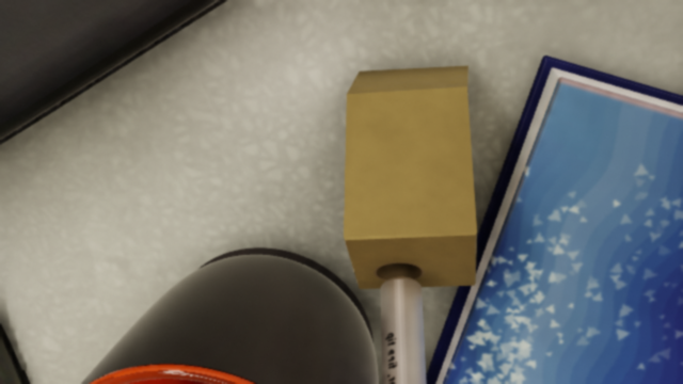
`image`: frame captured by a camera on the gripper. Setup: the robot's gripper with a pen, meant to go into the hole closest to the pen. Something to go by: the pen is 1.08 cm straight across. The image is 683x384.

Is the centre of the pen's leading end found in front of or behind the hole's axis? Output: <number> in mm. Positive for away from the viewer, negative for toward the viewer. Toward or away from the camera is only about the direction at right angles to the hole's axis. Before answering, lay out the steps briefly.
Leading end at [400, 284], hole at [399, 272]
Gap along the axis ≈ 3.4 mm
Pushed straight in, it lands at [400, 272]
Its miss has a component of 0.4 px away from the viewer
Scale that way ≈ 1.49 px/mm
Offset = 0.4 / 1.49 = 0.3 mm
Answer: 0.3
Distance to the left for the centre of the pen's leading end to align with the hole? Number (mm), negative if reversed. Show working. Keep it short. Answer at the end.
Leading end at [400, 284], hole at [399, 272]
Gap along the axis ≈ 3.4 mm
Pushed straight in, it lands at [400, 272]
Its miss has a component of 1.6 px to the right
Scale that way ≈ 3.77 px/mm
Offset = 1.6 / 3.77 = 0.4 mm
Answer: 0.4
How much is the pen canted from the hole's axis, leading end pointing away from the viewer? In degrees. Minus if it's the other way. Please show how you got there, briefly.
If it were straight, the pen would be seen about 68° from end-on
It's seen about 61° from end-on
Its back end leans 68 - 61 = 7° toward the viewer, so its leading end points away from the viewer
Answer: 7
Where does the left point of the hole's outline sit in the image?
[376, 272]
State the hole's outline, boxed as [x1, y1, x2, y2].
[376, 263, 422, 281]
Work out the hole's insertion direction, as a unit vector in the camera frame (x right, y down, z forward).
[0.02, -0.87, 0.48]
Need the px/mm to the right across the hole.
3.8
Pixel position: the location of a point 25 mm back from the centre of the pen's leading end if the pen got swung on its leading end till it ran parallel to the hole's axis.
[402, 378]
